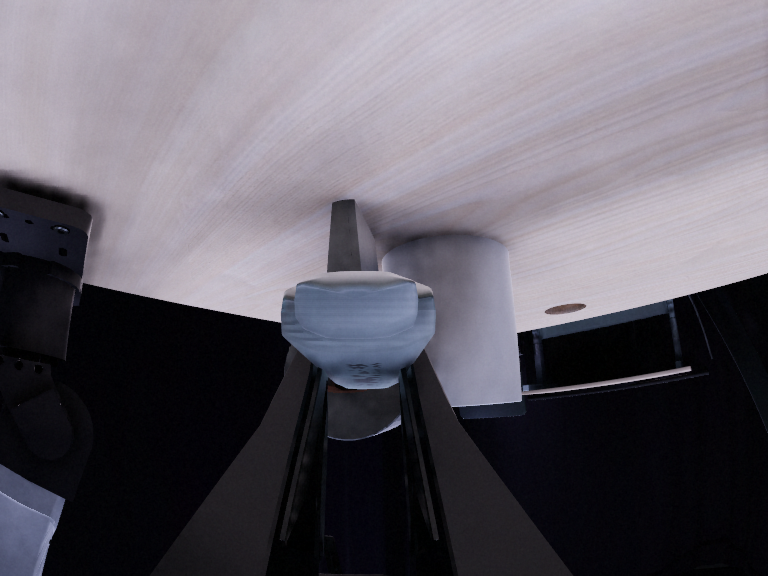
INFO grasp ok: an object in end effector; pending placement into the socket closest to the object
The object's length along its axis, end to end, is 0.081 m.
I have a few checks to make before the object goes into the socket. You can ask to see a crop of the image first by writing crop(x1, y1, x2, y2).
crop(130, 176, 530, 576)
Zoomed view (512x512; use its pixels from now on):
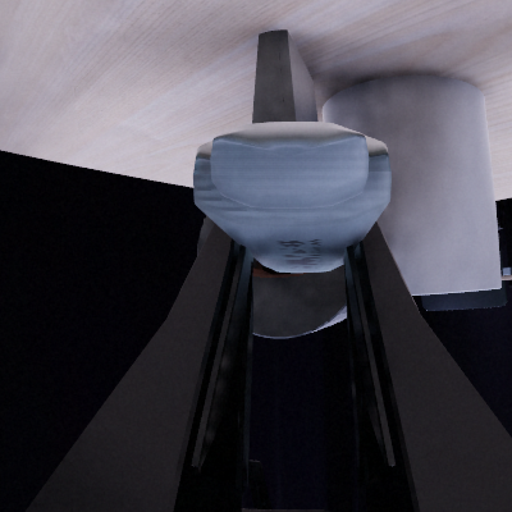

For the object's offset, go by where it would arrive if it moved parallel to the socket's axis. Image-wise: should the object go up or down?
Up

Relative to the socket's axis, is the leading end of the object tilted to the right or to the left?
Left

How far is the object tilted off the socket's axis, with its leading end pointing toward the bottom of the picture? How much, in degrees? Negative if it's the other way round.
2

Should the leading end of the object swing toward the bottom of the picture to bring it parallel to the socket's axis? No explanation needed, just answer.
No

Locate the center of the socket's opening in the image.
[276, 251]

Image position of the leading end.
[303, 249]

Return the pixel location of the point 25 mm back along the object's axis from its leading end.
[301, 234]

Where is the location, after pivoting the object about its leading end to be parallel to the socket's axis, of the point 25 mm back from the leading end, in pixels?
[278, 239]

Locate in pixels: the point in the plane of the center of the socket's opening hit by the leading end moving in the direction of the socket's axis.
[317, 254]

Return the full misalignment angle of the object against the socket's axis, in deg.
12
